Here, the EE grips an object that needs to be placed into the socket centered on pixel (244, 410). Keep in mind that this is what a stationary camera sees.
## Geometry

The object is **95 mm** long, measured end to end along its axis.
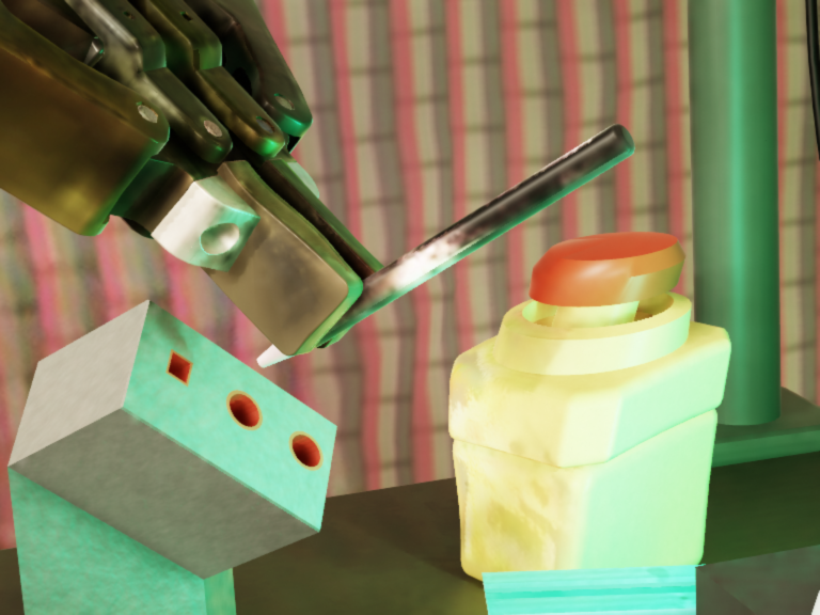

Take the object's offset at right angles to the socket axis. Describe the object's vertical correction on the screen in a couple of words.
Move it down
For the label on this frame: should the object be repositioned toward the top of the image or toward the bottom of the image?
Bottom
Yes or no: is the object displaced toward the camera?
Yes
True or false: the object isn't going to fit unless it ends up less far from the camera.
False
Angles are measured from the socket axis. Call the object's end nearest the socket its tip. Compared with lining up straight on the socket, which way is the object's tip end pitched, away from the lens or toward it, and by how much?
Toward the lens, 11.9°
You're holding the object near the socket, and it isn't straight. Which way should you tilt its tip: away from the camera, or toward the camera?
away
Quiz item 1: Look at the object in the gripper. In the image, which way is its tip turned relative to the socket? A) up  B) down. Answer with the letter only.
B
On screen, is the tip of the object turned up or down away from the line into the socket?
down
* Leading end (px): (260, 363)
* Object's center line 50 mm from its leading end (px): (445, 250)
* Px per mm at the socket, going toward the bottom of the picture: 4.5
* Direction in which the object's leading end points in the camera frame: [-0.78, 0.47, 0.41]
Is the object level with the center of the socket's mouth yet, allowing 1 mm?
No
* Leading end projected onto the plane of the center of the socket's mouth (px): (220, 383)
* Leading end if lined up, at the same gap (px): (284, 390)
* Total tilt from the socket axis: 12.5 degrees
